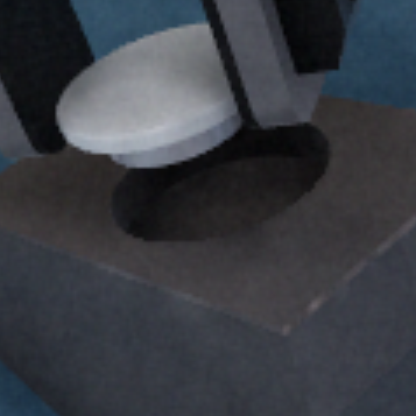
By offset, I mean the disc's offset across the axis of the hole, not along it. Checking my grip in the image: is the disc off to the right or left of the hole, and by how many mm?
Left, 3 mm
